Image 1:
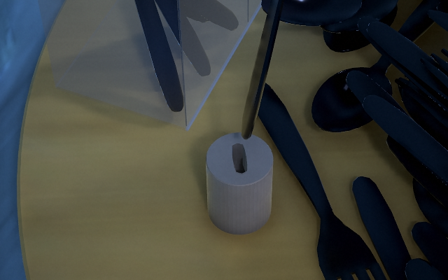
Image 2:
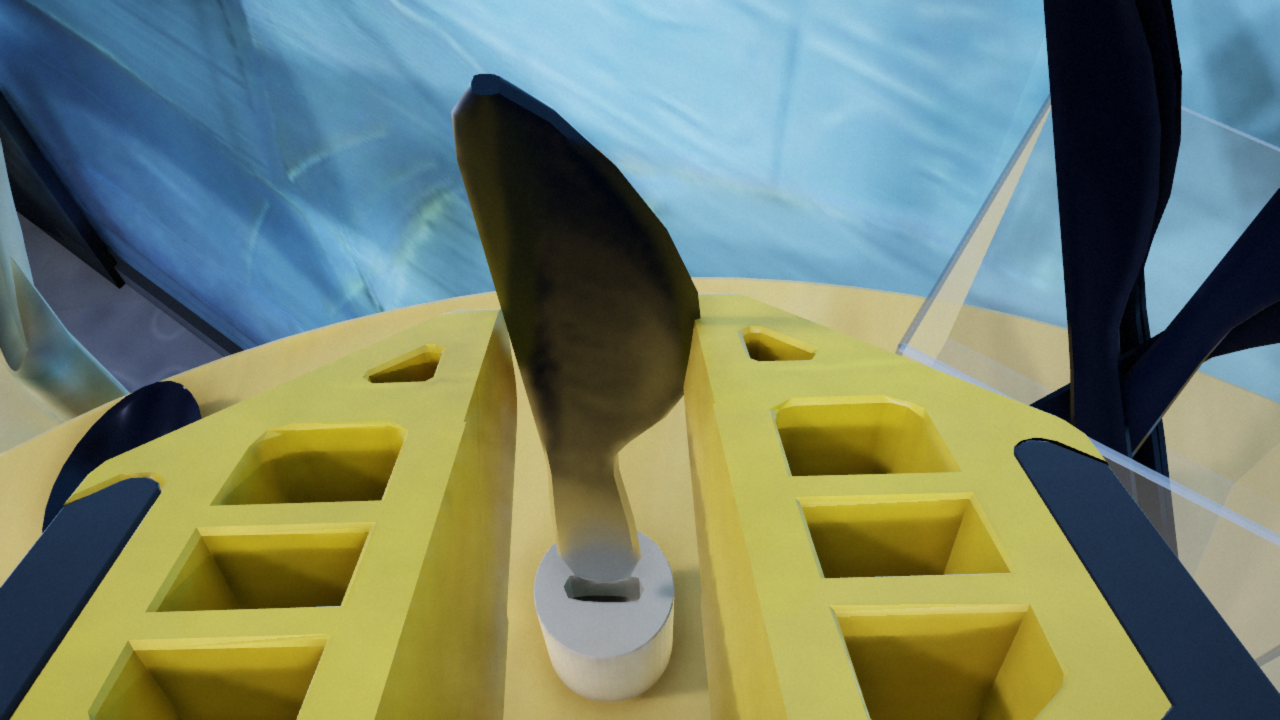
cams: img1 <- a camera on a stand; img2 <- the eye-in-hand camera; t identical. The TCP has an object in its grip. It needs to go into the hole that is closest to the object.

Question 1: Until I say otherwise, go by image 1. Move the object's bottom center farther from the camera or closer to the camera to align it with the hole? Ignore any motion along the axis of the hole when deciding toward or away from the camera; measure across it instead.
closer
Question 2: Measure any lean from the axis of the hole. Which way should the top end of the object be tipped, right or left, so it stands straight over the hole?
It should be tipped left.
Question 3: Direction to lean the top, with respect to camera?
Toward the camera.
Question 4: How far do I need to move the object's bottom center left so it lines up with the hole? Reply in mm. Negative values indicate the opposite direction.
2.0
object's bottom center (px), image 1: x=244, y=135
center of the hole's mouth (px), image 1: x=239, y=158
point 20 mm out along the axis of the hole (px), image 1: x=239, y=126
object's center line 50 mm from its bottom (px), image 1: x=266, y=42
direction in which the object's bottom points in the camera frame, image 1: [-0.14, 0.66, 0.73]
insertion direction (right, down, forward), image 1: [0.01, 0.63, 0.78]
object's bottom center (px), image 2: x=602, y=575
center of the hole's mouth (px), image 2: x=603, y=588
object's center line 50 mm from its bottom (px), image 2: x=600, y=516
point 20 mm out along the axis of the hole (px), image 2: x=599, y=552
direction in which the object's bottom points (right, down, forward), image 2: [-0.02, 0.34, 0.94]
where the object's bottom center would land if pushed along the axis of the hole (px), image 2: x=605, y=598
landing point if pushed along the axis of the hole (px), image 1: x=244, y=156
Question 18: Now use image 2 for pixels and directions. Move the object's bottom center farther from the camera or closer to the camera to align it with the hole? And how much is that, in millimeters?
farther, 2.1 mm
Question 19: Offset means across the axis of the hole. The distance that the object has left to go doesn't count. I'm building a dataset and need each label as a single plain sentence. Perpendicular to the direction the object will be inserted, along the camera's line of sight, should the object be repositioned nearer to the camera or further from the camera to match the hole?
It should be repositioned further from the camera.
